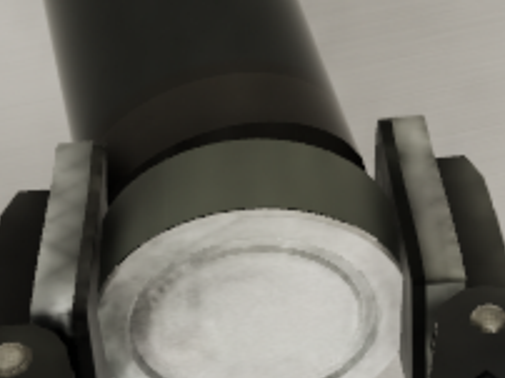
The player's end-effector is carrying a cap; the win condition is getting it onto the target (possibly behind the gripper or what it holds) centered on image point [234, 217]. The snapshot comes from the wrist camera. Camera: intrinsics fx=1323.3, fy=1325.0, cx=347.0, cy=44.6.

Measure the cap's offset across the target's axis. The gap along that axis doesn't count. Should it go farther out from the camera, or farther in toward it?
Farther out from the camera, 6.3 mm.
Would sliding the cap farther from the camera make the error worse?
No
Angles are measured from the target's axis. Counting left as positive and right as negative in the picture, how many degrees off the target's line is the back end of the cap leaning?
9°
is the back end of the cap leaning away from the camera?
no
